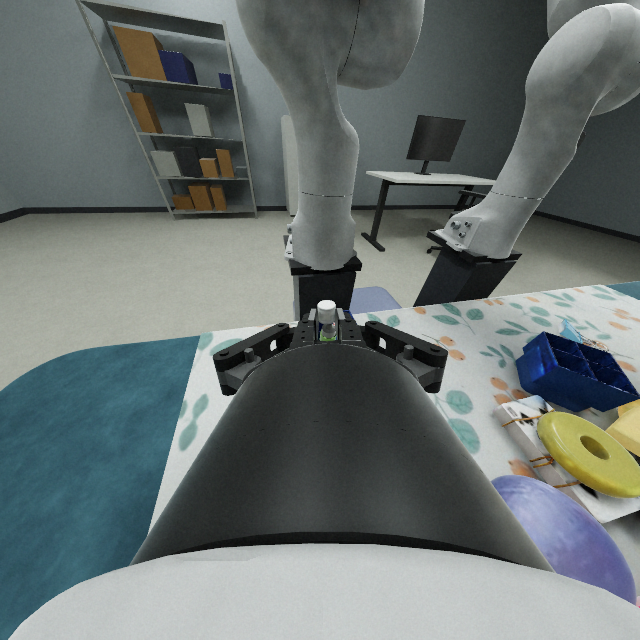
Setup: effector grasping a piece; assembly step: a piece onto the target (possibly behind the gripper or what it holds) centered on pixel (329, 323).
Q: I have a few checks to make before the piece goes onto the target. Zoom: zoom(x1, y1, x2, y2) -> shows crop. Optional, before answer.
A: zoom(280, 260, 380, 360)
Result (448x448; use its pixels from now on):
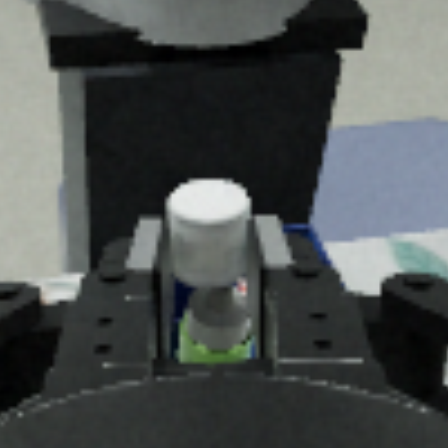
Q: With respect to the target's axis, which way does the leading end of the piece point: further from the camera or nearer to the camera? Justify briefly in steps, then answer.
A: If it were straight, the piece would be seen about 47° from end-on
It's seen about 55° from end-on
Its tail end leans 55 - 47 = 8° further from the camera, so its leading end points nearer to the camera
So: Nearer
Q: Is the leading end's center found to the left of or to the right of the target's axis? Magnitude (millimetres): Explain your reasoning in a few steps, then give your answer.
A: Leading end at (209, 266), target at (221, 286)
Gap along the axis ≈ 4.3 mm
Pushed straight on, it lands at (208, 280)
Its miss has a component of 14.1 px to the left
Scale that way ≈ 4.28 px/mm
Offset = 14.1 / 4.28 = 3.3 mm
So: Left, 3.3 mm
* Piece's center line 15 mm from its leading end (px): (208, 211)
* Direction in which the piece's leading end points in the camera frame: [0.04, 0.82, 0.57]
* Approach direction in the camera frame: [-0.05, 0.73, 0.68]
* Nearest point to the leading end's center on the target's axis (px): (223, 272)
